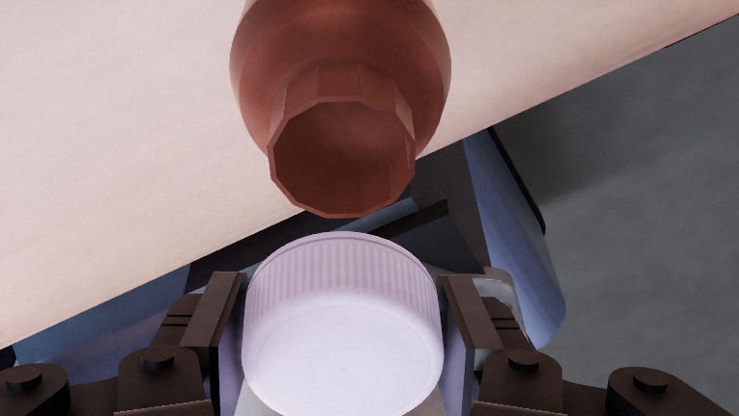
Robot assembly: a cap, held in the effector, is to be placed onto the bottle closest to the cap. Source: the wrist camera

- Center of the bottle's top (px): x=341, y=161
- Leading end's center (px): x=342, y=302
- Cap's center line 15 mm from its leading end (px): x=341, y=353
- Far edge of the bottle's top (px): x=341, y=219
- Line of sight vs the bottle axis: 34 deg
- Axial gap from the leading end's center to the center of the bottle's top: 30.5 mm
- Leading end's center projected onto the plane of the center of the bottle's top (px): x=342, y=215
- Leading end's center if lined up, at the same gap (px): x=341, y=245
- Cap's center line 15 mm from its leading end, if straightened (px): x=341, y=355
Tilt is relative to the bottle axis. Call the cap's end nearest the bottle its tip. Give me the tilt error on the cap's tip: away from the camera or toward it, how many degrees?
Away from the camera, 2°
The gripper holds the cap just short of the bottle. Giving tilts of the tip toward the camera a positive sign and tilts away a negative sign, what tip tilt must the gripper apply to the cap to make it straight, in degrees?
+2°
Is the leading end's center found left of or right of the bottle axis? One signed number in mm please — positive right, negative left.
0.3
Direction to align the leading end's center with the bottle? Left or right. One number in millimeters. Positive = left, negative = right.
0.3
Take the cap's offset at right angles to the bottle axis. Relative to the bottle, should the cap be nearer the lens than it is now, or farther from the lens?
Nearer
